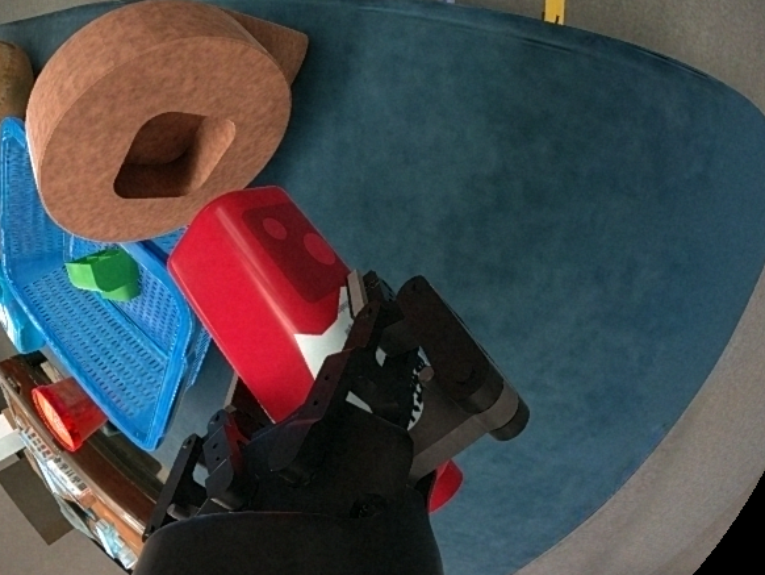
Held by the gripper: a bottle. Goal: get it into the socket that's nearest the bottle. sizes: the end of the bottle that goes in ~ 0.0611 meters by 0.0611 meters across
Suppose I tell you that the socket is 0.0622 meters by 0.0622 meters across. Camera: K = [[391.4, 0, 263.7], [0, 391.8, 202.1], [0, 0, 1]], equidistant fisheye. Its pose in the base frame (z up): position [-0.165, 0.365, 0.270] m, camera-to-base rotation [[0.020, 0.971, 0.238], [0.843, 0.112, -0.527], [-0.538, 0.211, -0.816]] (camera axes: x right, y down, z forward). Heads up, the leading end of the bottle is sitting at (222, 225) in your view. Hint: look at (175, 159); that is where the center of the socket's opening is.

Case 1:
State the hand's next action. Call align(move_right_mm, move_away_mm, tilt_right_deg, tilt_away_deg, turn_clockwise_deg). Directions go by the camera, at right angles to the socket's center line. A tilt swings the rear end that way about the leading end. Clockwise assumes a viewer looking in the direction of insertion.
align(-4.4, -14.0, -5, -4, 0)
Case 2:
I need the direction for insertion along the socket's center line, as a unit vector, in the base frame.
[-0.64, -0.74, -0.23]
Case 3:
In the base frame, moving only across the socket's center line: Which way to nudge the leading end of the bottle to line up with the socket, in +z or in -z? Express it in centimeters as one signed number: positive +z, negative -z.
1.28
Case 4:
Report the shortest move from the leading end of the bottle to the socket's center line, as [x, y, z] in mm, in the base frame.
[-6.9, 2.0, 12.8]
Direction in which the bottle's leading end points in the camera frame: [-0.59, -0.73, 0.35]
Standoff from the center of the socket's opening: 4.14 cm
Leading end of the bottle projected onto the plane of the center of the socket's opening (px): (189, 168)
